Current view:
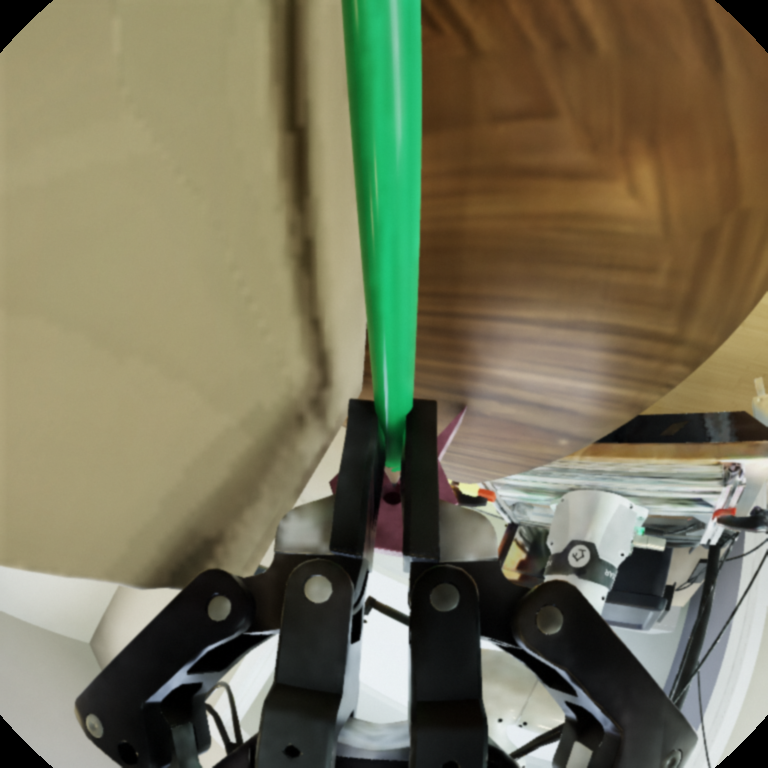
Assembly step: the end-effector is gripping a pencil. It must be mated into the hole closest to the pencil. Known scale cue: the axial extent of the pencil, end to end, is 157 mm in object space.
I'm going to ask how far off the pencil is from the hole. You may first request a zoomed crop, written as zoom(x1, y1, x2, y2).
zoom(340, 450, 440, 550)
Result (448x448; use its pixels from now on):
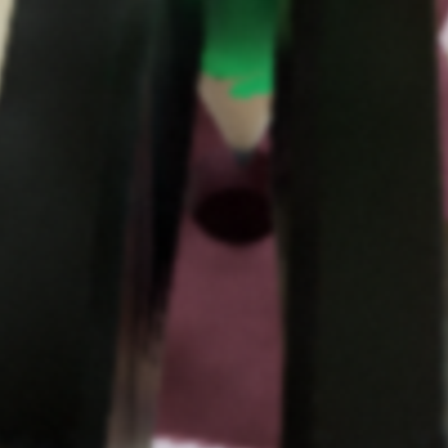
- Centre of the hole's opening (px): (237, 194)
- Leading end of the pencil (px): (242, 164)
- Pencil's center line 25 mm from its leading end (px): (239, 18)
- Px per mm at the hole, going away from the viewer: 12.1
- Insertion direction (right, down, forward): [0.02, 0.56, 0.83]
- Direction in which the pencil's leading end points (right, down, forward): [0.03, 0.63, 0.78]
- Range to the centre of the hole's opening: 12.5 cm
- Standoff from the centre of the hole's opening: 2.1 mm
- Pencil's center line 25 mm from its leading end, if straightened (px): (245, 47)
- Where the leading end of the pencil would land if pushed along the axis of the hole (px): (242, 172)

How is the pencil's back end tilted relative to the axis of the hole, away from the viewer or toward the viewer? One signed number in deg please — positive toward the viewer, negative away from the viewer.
-5

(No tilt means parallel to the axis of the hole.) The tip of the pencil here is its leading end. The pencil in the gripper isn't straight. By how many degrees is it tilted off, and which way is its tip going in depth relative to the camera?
5°, tip toward the camera

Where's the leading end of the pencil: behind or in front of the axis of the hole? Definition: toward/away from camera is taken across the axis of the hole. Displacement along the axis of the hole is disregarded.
Behind

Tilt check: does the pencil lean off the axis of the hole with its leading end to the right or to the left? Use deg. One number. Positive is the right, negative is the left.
1

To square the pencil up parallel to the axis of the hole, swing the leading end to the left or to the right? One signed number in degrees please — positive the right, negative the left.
-1
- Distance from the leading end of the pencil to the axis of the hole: 1.9 mm
